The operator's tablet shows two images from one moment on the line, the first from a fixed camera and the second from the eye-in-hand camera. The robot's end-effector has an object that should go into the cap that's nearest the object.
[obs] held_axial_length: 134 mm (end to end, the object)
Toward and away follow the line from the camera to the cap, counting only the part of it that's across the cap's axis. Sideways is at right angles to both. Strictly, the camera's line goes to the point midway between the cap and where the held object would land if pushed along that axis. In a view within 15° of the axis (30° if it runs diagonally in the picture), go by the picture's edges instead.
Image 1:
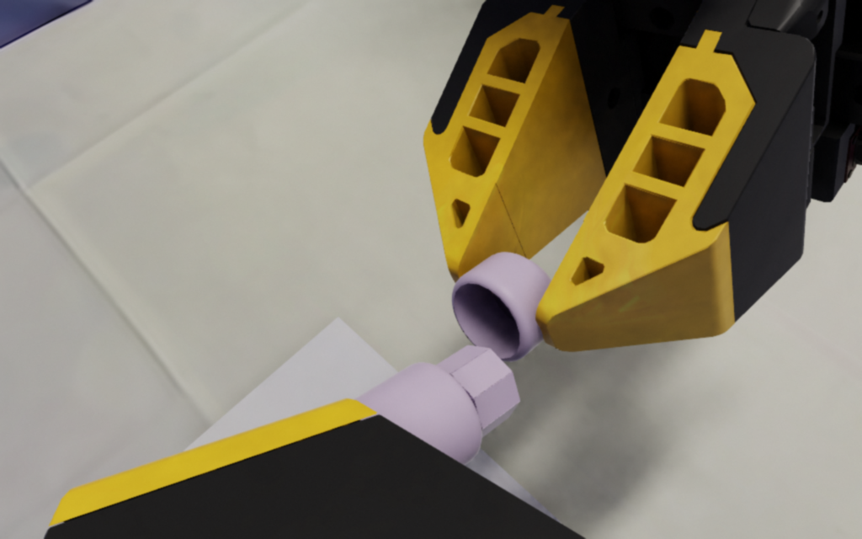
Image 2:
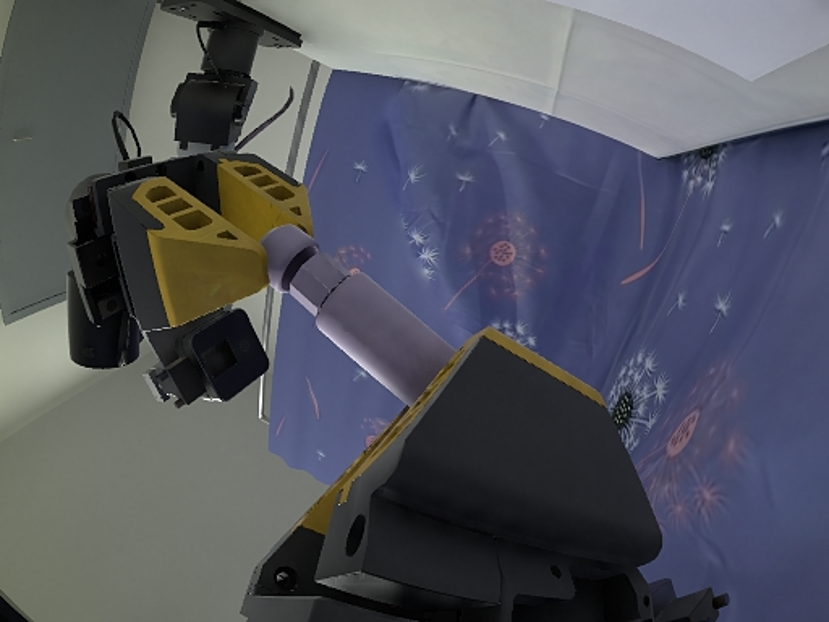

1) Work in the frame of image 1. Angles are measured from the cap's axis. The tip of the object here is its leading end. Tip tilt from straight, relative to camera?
4° away from the camera.
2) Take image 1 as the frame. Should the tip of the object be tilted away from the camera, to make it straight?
No
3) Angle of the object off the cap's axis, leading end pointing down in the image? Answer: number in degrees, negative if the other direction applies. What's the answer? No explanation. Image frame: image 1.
5
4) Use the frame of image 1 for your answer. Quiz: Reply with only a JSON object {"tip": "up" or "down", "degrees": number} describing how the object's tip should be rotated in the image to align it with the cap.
{"tip": "up", "degrees": 5}
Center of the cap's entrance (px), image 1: (485, 321)
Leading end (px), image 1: (488, 381)
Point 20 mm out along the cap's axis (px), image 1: (419, 372)
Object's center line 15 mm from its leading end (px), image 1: (436, 416)
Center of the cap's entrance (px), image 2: (300, 268)
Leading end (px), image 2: (308, 272)
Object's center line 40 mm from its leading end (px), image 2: (407, 358)
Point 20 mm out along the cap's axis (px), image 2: (344, 302)
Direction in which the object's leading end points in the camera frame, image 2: [-0.77, -0.64, 0.06]
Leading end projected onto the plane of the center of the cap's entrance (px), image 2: (290, 259)
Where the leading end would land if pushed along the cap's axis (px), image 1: (512, 360)
